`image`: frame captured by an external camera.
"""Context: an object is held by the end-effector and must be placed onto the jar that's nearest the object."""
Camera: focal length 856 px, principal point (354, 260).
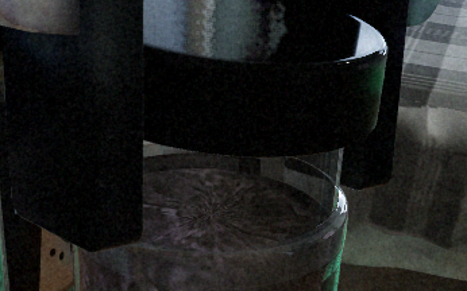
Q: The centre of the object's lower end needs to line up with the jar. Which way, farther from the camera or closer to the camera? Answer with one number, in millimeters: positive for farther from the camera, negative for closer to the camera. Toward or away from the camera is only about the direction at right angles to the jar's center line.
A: 0.6

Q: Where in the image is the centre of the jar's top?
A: (212, 187)

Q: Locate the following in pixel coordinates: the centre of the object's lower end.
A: (227, 99)

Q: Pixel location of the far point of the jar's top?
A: (214, 137)

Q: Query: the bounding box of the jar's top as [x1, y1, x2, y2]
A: [68, 137, 348, 253]

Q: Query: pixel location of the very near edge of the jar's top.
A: (208, 253)

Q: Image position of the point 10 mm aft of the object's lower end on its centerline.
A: (233, 32)

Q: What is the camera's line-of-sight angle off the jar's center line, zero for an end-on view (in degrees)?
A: 66°

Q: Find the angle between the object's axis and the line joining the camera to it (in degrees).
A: 71°

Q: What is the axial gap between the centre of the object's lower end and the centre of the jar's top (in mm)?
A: 14.9 mm

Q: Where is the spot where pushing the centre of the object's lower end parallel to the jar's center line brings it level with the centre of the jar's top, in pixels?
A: (224, 189)
